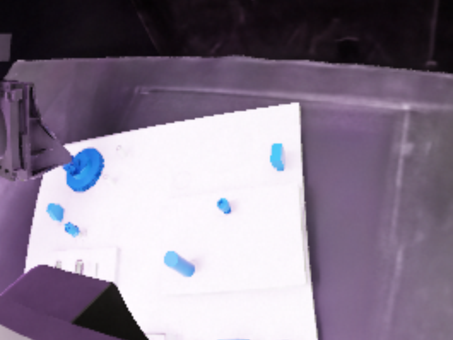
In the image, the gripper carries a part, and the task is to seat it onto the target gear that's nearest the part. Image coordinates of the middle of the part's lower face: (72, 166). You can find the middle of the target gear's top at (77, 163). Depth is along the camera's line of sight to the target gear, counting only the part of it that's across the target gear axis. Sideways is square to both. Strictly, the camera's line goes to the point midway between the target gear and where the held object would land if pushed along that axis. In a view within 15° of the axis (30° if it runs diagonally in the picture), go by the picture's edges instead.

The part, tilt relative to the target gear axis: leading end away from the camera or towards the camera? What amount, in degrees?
Can't tell exactly from this view: probably between 9° towards and 22° away. I'd look again from closer, or from another side.
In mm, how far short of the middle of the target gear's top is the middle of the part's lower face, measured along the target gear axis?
Hard to tell from this far: roughly 0 to 16 mm. A closer look would settle it.
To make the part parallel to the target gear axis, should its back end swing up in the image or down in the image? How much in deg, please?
Can't tell exactly from this view: probably between 17° up and 15° down. I'd look again from closer, or from another side.
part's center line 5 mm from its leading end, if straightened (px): (70, 164)
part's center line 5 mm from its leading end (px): (70, 164)
